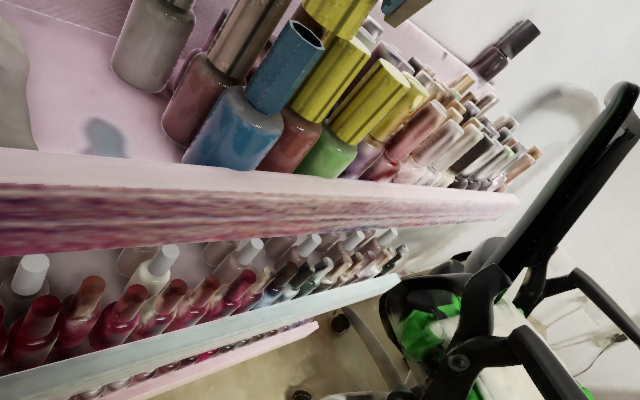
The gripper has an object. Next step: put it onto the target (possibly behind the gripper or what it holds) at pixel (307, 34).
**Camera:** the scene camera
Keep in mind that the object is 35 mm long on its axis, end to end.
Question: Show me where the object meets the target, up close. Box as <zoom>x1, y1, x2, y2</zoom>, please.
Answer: <zoom>260, 0, 360, 100</zoom>
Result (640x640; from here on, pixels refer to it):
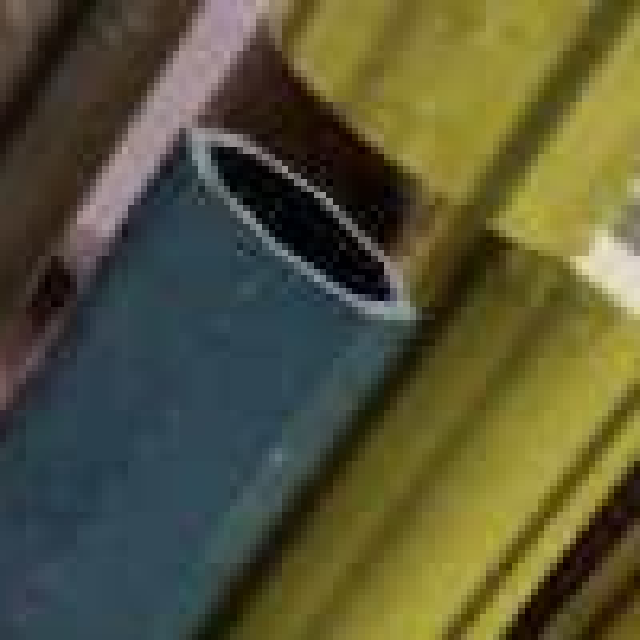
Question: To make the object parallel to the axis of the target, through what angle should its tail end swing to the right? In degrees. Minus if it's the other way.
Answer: 3
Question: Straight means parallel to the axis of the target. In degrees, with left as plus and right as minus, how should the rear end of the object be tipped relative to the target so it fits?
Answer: -3°
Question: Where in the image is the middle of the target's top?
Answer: (303, 223)
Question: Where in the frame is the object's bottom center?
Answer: (429, 138)
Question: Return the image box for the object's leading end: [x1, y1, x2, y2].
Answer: [265, 10, 586, 265]
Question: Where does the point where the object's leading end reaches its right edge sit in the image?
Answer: (585, 258)
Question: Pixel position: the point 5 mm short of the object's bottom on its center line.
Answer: (483, 53)
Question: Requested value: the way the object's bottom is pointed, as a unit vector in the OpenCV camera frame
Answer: [-0.55, 0.64, 0.53]
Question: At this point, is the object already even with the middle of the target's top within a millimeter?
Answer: no
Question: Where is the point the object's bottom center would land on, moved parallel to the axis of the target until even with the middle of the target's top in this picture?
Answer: (340, 264)
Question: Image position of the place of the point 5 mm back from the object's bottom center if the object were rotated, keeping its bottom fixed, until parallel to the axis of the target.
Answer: (487, 56)
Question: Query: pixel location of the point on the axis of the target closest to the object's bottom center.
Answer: (390, 96)
